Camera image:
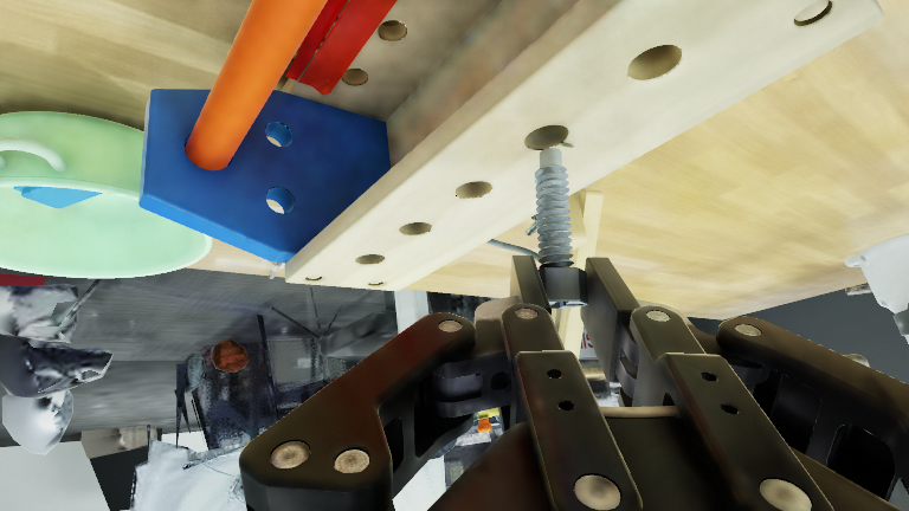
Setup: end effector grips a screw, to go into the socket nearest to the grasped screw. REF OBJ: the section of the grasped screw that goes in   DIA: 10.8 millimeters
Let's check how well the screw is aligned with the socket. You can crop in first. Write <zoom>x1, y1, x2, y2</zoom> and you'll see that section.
<zoom>460, 50, 670, 260</zoom>
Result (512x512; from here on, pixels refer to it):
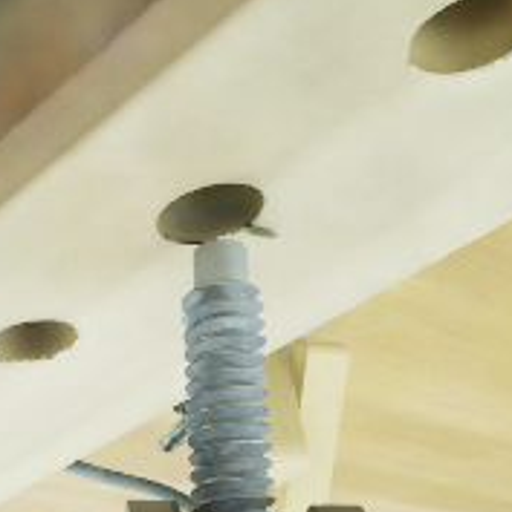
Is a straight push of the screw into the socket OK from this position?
No. Tilt the screw's back end 8 degrees right and 5 degrees to the near side, pivoting on its leading end. Move the screw 3.4 mm to the near side. Then slide it straight in.
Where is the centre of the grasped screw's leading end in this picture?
[219, 248]
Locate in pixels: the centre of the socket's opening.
[211, 214]
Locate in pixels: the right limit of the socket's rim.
[265, 200]
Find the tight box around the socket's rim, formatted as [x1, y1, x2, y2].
[158, 183, 265, 243]
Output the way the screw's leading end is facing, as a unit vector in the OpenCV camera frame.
[-0.01, -0.97, 0.22]
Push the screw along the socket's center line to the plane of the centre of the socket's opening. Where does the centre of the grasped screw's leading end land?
[214, 226]
